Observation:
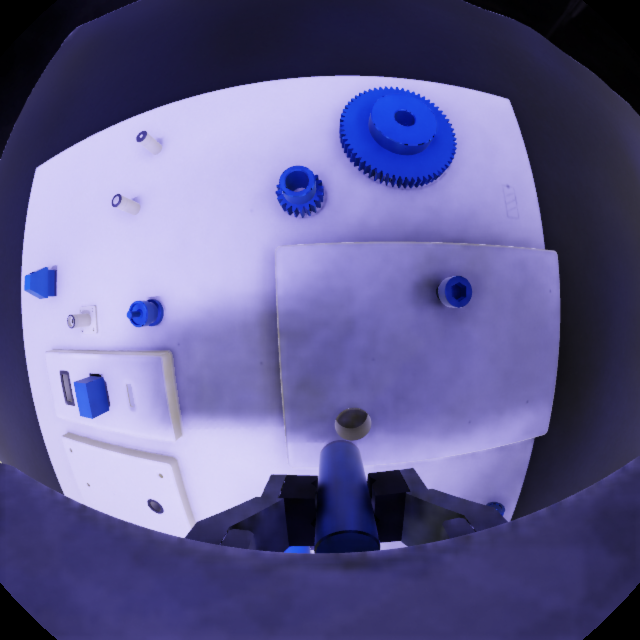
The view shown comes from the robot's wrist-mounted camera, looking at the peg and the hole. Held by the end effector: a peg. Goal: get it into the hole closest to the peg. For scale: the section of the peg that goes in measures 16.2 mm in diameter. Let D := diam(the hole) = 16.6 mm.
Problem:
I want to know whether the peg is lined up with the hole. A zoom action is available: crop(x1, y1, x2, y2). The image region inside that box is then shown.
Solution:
crop(220, 350, 460, 590)
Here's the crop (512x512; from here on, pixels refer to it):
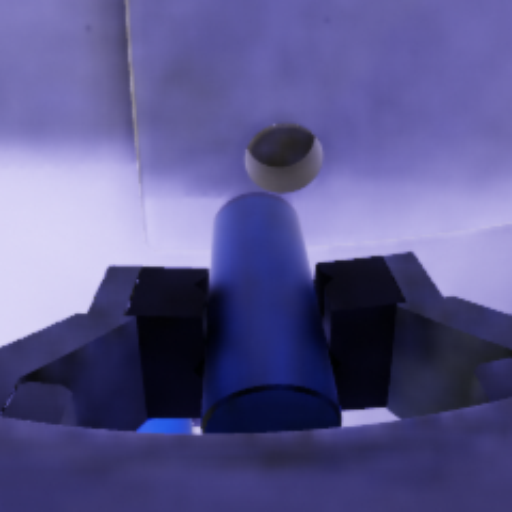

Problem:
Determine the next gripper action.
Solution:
Shift the peg 7.0 mm right and 3.2 mm towards the camera. Then slide it straight in.
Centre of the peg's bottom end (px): (256, 228)
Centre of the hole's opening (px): (284, 159)
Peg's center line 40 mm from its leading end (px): (266, 377)
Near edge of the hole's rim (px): (280, 123)
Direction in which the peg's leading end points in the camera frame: [0.03, -0.05, 1.00]
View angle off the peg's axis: 31 deg
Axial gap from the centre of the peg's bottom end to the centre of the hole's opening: 22.6 mm
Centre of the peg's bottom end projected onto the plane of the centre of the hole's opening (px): (253, 176)
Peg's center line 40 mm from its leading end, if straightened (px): (264, 379)
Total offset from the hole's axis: 7.7 mm
